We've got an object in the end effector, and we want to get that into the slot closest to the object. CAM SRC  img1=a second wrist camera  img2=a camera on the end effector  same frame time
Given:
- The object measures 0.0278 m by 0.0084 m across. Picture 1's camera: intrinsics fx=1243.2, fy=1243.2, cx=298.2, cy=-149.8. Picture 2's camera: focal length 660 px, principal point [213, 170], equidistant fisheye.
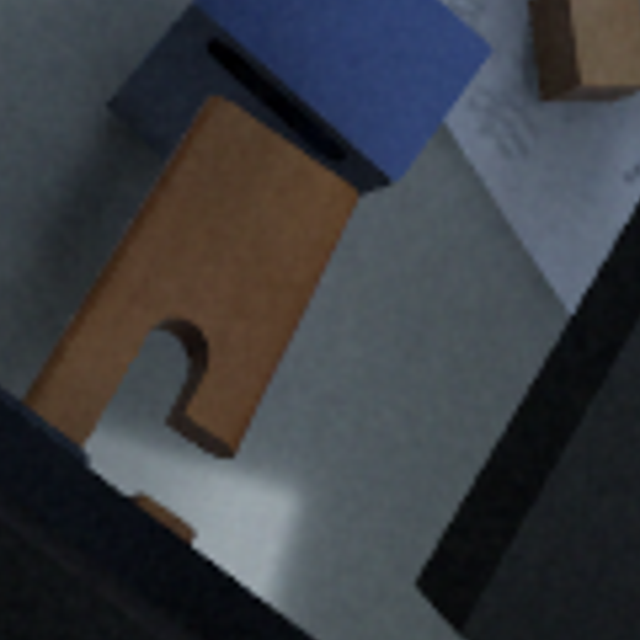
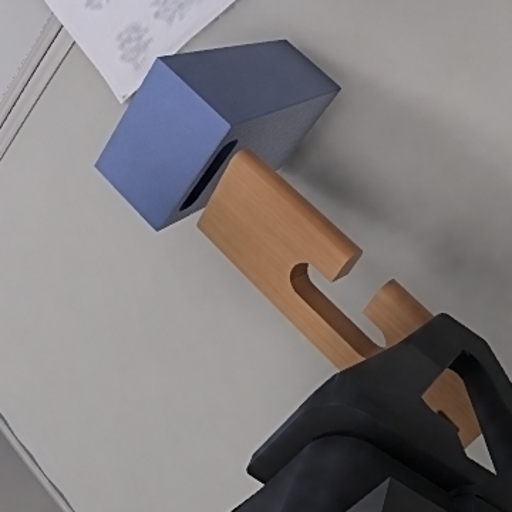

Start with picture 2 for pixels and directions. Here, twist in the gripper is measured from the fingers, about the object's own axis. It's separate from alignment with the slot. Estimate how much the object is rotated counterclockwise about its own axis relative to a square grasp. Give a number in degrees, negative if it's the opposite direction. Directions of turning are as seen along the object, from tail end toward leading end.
1
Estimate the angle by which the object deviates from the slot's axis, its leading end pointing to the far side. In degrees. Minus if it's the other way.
13
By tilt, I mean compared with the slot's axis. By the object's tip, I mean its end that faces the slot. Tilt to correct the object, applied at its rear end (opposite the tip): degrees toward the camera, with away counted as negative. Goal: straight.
-13°
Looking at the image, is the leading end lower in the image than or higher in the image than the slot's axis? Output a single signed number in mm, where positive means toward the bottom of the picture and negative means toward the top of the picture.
-0.5
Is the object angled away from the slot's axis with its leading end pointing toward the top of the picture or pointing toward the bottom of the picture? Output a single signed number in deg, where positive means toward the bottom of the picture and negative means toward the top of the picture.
1
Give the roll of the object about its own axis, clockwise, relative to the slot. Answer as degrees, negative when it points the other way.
0
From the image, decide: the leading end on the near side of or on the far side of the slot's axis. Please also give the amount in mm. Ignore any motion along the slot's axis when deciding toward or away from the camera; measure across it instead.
8.2 mm to the near side
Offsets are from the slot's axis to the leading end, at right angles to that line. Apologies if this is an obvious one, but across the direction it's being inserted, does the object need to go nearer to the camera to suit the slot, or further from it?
further
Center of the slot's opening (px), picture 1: [275, 101]
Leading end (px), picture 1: [280, 152]
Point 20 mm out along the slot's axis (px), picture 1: [196, 198]
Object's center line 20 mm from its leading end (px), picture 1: [218, 264]
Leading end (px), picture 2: [223, 189]
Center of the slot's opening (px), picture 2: [207, 176]
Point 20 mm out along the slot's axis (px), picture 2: [256, 224]
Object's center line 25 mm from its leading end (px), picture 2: [287, 250]
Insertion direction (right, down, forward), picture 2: [-0.69, -0.68, 0.25]
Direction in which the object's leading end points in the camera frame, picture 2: [-0.64, -0.61, 0.46]
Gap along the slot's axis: 7.9 mm
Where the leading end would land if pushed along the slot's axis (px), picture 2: [203, 169]
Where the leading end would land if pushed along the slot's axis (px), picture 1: [310, 113]
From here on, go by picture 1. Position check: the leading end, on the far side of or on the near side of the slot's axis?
Near side
